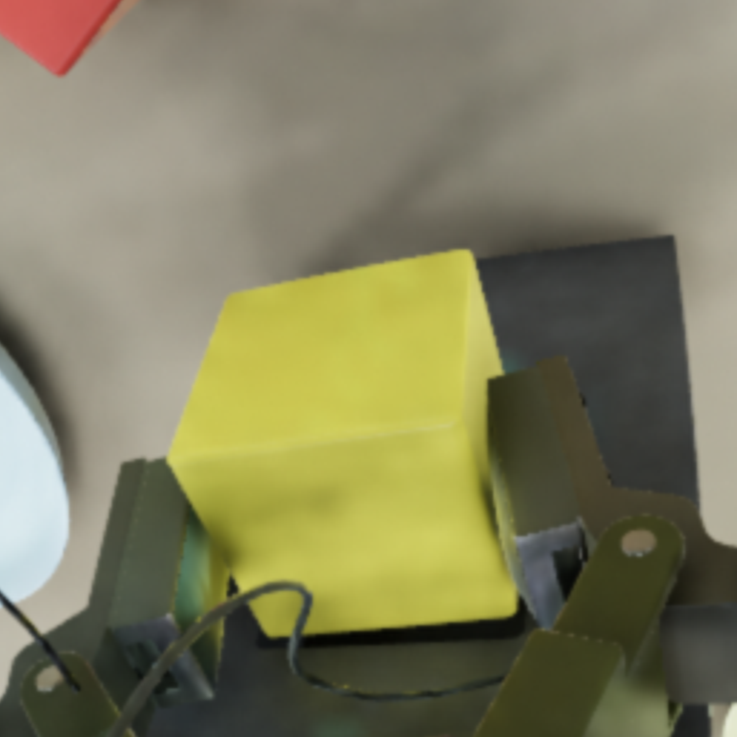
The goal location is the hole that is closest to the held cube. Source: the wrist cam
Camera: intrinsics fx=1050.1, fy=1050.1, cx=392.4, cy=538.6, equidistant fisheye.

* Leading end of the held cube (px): [400, 536]
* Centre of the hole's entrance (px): [403, 538]
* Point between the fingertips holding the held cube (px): [351, 436]
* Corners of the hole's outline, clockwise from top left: [307, 460], [540, 436], [524, 638], [253, 650]
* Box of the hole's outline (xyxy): [253, 436, 540, 650]
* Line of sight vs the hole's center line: 45°
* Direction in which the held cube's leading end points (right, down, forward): [0.27, 0.67, 0.70]
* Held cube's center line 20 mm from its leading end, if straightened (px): [371, 466]
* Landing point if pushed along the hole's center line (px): [400, 538]
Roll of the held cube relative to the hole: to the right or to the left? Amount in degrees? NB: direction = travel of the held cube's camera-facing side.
3° right
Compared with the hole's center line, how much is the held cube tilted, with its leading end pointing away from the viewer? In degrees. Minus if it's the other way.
0
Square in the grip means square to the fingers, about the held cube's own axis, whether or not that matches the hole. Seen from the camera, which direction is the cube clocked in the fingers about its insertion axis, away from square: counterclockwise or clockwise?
clockwise
